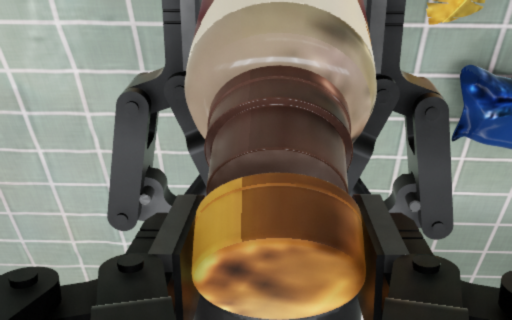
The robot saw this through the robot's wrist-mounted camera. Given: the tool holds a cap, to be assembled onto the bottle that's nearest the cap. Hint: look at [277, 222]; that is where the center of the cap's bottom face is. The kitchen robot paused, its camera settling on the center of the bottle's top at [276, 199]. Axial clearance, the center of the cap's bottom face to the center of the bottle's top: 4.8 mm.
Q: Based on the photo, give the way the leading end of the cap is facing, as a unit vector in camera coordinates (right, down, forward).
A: [0.02, -0.77, 0.63]
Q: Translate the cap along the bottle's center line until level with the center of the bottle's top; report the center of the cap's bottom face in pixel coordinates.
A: [278, 207]
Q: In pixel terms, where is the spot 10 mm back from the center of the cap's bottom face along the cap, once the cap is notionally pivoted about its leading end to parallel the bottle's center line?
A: [277, 257]
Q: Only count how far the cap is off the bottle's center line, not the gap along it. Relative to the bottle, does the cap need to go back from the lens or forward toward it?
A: Forward toward the lens, 3.2 mm.
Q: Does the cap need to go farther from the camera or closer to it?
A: Closer to the camera, by 3.2 mm.
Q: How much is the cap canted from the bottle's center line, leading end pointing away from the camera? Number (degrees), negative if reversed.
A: -5.0
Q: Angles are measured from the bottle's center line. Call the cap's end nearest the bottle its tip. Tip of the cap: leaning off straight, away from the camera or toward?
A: Toward
